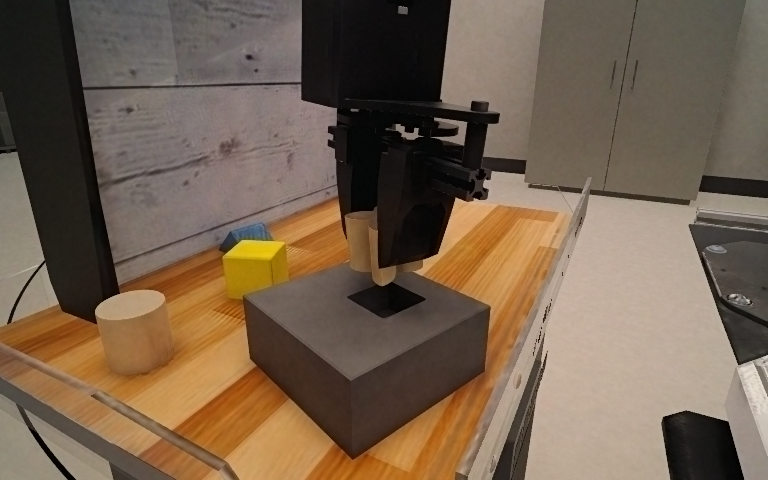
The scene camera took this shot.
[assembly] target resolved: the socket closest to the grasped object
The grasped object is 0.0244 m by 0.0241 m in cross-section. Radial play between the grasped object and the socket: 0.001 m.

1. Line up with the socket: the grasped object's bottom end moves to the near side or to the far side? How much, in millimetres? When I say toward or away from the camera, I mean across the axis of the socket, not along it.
near side, 3 mm
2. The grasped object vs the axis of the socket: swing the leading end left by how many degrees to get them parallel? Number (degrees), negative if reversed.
+4
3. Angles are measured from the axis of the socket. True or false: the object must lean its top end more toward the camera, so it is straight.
False
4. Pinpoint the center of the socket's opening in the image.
x=386, y=298
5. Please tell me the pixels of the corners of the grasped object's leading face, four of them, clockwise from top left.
x=348, y=267, x=390, y=250, x=424, y=267, x=381, y=287
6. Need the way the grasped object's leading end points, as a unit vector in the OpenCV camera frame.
[0.06, 0.90, 0.43]
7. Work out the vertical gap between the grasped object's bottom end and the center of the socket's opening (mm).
14 mm
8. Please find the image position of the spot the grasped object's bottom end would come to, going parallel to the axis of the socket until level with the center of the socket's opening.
x=386, y=294
